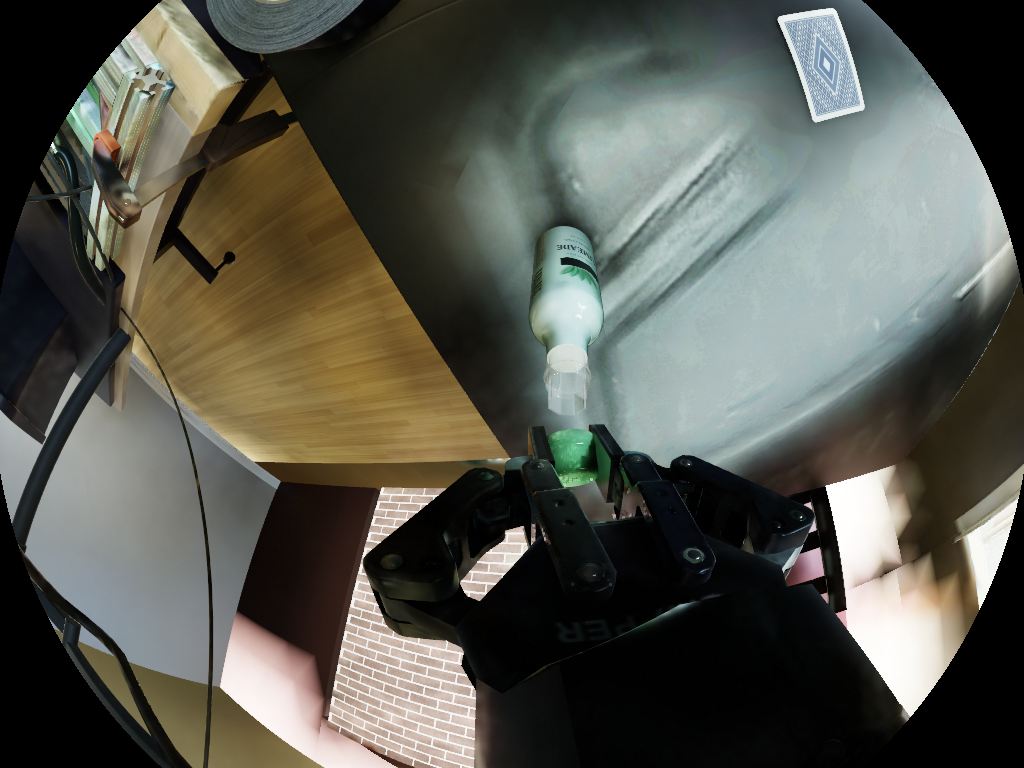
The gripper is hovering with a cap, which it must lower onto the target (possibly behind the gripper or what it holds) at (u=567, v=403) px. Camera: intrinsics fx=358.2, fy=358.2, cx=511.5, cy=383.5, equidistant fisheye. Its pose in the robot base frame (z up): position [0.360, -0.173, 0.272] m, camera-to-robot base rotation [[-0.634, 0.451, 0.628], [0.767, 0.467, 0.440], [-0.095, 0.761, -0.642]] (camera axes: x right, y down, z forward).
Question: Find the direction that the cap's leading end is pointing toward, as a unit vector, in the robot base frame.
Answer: [-0.01, -0.21, -0.98]
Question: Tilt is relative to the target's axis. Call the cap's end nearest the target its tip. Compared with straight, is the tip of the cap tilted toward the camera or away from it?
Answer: The tip is tilted 9° toward the camera.
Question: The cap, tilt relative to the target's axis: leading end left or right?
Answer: Left
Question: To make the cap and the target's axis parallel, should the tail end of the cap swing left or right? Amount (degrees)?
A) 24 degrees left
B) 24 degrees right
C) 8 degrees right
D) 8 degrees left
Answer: D
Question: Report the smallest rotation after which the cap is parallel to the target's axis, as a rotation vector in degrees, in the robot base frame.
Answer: [12, -1, 0]
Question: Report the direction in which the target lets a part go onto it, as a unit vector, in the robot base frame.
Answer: [0.00, 0.00, -1.00]
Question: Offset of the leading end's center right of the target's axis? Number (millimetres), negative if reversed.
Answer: +0.1
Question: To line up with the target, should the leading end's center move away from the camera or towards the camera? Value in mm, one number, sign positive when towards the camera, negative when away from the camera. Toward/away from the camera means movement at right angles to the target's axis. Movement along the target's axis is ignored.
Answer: -0.4
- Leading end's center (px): (567, 440)
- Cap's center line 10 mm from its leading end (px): (570, 460)
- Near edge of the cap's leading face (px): (568, 429)
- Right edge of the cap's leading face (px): (594, 436)
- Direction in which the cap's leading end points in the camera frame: [-0.06, -0.85, 0.53]
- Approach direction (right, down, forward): [0.09, -0.76, 0.64]
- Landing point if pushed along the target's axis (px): (567, 403)
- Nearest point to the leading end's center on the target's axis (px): (567, 440)
